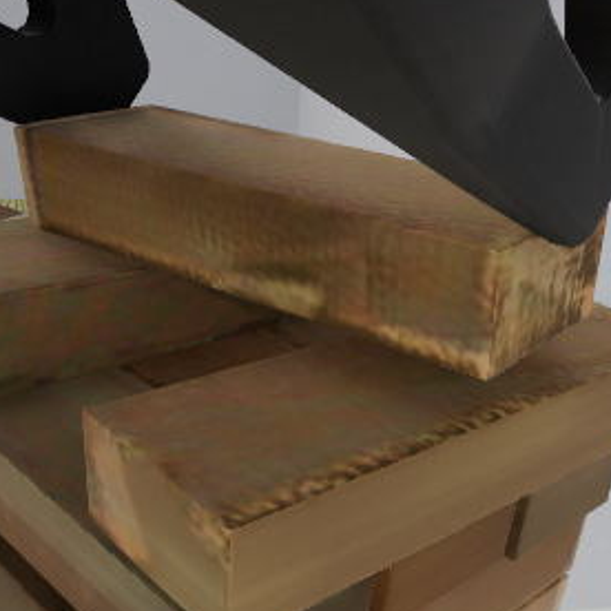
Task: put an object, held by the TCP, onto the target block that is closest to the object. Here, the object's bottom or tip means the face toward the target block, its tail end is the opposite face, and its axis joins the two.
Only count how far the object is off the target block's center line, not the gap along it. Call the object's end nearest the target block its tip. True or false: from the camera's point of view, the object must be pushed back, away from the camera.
False

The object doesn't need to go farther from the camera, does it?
No, it doesn't.

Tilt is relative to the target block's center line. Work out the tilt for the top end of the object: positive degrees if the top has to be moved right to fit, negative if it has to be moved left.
+5°

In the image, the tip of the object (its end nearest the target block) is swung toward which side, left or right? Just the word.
right

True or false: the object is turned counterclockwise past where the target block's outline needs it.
True

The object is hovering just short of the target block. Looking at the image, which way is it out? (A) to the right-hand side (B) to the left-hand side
A

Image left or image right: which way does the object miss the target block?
Image right
